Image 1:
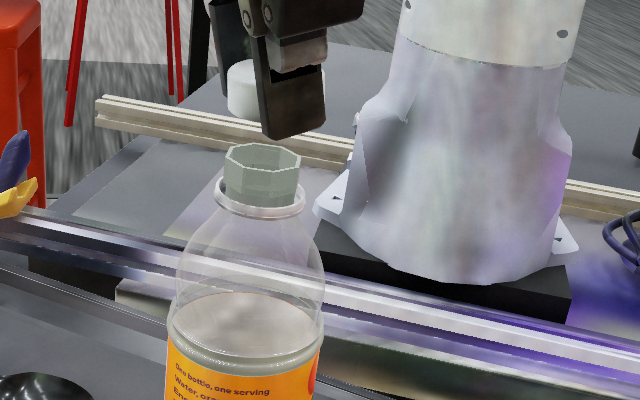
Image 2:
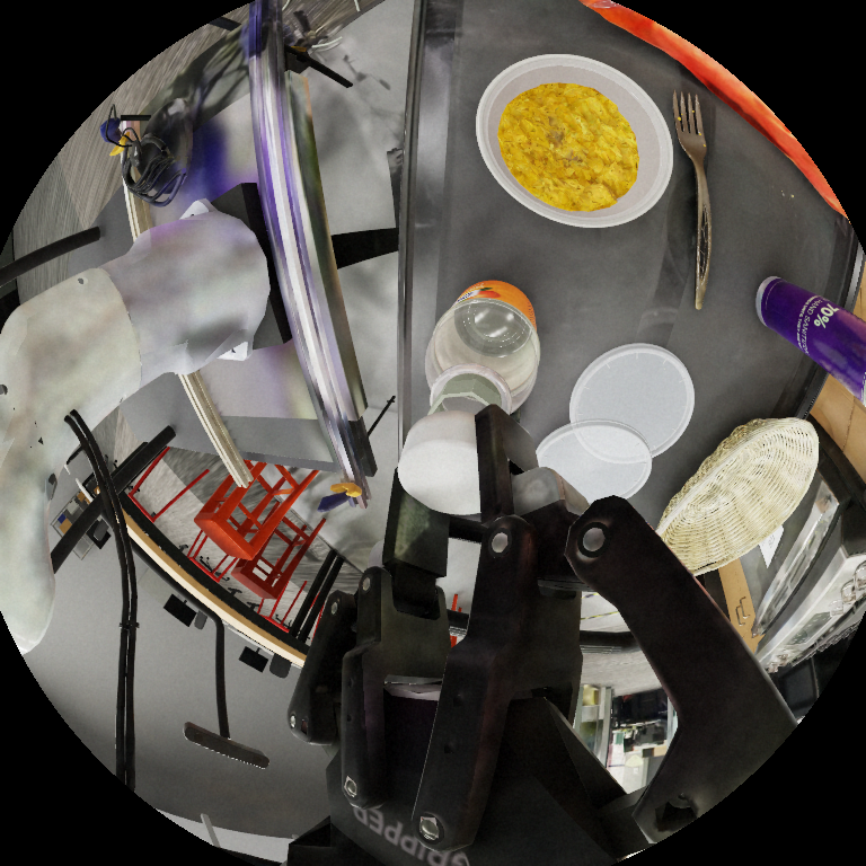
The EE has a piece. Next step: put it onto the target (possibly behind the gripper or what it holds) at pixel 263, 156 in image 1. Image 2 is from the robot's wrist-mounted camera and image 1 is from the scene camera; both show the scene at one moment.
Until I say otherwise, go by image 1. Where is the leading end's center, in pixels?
(276, 107)
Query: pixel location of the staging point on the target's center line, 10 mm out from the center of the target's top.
(266, 131)
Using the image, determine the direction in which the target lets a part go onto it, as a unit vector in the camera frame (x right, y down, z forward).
[-0.13, 0.90, 0.41]
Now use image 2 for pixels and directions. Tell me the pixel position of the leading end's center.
(457, 451)
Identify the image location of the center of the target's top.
(464, 424)
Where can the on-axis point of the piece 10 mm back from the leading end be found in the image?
(453, 474)
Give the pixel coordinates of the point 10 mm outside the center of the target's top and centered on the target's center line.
(459, 439)
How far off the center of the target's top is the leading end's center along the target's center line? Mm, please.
20.3 mm
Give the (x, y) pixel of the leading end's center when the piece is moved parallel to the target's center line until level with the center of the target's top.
(467, 417)
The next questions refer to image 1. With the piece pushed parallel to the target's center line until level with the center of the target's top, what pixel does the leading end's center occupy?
(270, 159)
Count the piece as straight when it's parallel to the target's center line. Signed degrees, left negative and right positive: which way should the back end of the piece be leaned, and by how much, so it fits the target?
+5°
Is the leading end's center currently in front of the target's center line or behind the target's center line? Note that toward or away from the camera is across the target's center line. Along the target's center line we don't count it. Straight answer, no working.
In front
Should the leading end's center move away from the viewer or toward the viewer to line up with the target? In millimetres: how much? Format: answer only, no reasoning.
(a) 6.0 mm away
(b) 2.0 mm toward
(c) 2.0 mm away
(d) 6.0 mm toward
c
